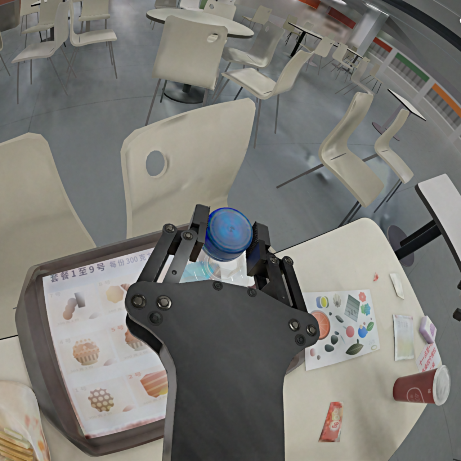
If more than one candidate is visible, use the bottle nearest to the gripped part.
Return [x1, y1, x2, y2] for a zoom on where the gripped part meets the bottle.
[120, 180, 250, 310]
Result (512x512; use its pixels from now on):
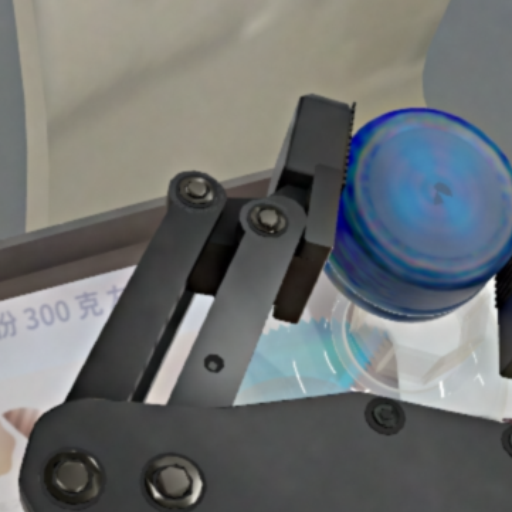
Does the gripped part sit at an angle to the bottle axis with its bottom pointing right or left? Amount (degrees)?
left, 3°
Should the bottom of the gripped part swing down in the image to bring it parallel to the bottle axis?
yes
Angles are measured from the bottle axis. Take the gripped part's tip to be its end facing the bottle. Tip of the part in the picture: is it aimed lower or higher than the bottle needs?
higher
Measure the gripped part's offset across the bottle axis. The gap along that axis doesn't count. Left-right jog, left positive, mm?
-13.0 mm
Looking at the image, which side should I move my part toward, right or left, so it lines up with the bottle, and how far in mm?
Right, 13.0 mm
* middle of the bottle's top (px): [429, 299]
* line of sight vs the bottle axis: 29°
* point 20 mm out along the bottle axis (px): [463, 255]
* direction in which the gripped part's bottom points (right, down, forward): [-0.36, 0.42, 0.84]
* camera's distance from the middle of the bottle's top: 18.1 cm
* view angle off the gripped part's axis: 30°
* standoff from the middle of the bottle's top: 25.3 mm
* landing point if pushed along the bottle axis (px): [364, 293]
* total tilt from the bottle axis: 5°
